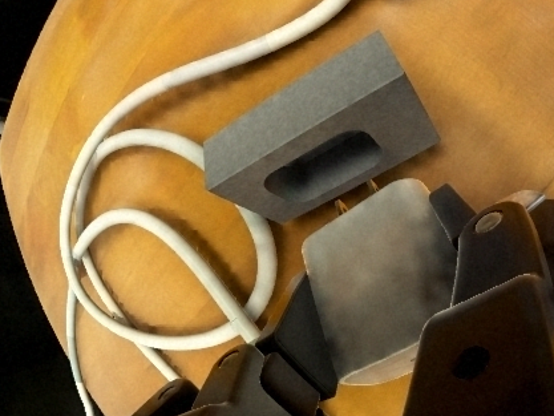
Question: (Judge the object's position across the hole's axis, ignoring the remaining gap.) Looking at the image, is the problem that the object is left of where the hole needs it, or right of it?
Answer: It's right of it.
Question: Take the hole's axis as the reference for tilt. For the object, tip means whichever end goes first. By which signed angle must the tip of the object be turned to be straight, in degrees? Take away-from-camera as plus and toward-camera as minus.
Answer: -14.4°
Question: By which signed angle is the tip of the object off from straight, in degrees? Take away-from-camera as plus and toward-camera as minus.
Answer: +14.4°
